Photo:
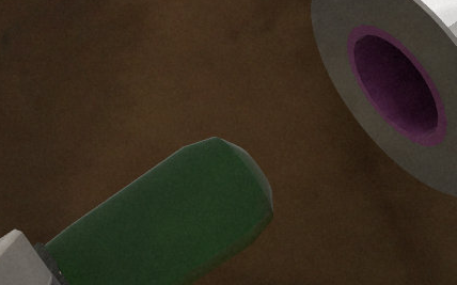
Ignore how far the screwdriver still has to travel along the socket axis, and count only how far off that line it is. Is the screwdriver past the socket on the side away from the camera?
No
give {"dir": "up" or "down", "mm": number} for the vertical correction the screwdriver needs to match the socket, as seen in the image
{"dir": "down", "mm": 0.6}
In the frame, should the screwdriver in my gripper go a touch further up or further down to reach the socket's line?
down
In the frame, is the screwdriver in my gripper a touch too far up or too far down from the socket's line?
up
